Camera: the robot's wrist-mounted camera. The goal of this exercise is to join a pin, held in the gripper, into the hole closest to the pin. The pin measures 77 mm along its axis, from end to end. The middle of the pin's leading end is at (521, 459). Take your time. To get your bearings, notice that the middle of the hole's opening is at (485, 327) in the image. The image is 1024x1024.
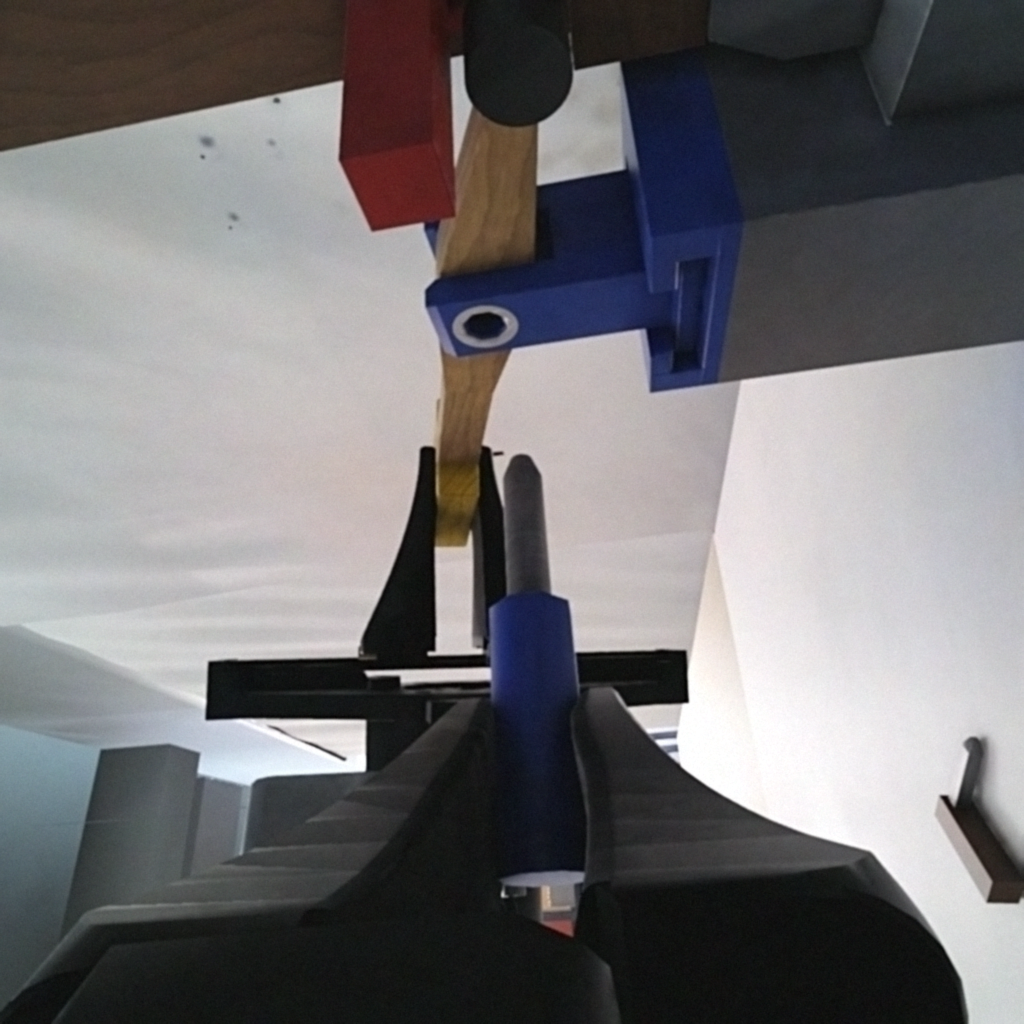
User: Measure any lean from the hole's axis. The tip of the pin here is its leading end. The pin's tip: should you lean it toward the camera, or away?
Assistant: toward
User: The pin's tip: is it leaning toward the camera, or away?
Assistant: away
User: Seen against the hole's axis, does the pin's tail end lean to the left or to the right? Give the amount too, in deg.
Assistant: 1° left
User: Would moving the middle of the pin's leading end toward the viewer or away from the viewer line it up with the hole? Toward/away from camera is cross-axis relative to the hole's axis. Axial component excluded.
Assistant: away
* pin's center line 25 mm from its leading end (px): (527, 565)
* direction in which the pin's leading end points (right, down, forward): [-0.04, -0.82, 0.57]
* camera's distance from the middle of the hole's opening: 17.0 cm
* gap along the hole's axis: 37 mm
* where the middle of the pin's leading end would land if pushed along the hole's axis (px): (508, 314)
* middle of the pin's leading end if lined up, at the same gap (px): (495, 470)
